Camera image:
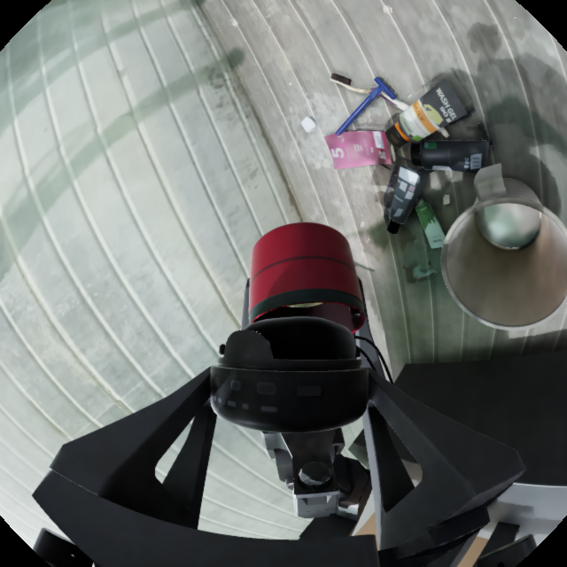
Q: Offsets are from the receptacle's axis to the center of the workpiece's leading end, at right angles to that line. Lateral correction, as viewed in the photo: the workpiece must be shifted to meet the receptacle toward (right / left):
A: Right
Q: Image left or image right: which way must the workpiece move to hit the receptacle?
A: Image right
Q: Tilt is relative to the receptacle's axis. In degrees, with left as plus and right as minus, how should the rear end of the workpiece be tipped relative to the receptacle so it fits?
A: -5°
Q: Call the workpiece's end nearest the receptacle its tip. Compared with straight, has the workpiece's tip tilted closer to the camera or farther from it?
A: Closer to the camera.
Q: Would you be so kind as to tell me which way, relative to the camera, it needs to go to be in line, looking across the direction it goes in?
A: Away from the camera
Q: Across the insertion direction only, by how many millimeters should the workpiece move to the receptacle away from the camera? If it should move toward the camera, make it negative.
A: +28.7 mm
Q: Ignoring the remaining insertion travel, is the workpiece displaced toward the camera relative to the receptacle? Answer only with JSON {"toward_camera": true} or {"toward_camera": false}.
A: {"toward_camera": true}
